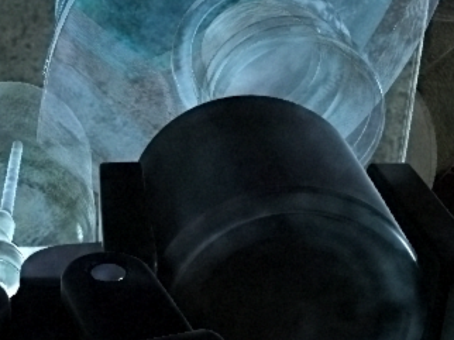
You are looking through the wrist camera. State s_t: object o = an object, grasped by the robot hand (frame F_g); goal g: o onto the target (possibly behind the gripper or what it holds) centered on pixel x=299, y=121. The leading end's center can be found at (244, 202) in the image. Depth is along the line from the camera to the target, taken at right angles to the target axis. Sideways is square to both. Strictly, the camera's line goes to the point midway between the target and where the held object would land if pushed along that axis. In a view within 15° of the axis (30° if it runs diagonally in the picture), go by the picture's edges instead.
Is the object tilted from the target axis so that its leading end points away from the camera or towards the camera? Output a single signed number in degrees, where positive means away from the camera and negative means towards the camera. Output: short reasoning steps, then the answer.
Leading end at (244, 202)
30 mm back along its center line: (274, 281)
If it were straight, that would be at (274, 281)
The difference has a component of 0.4 px towards the camera
At about 5.69 px/mm, that's 0.4 / 5.69 = 0.1 mm
Its tail end leans asin(0.1 / 30) = 0° that way
Final answer: 0
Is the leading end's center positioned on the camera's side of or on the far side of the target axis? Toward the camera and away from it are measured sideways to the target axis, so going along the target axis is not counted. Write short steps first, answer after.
Leading end at (244, 202), target at (299, 121)
Gap along the axis ≈ 18.8 mm
Pushed straight on, it lands at (230, 164)
Its miss has a component of 8.5 px away from the camera
Scale that way ≈ 4.65 px/mm
Offset = 8.5 / 4.65 = 1.8 mm
Final answer: Far side
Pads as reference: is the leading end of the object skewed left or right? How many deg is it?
Right, 1 degree
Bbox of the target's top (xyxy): [211, 36, 386, 201]
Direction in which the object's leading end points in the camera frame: [-0.04, -0.38, 0.92]
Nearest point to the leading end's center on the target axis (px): (320, 155)
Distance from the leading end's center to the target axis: 16.0 mm
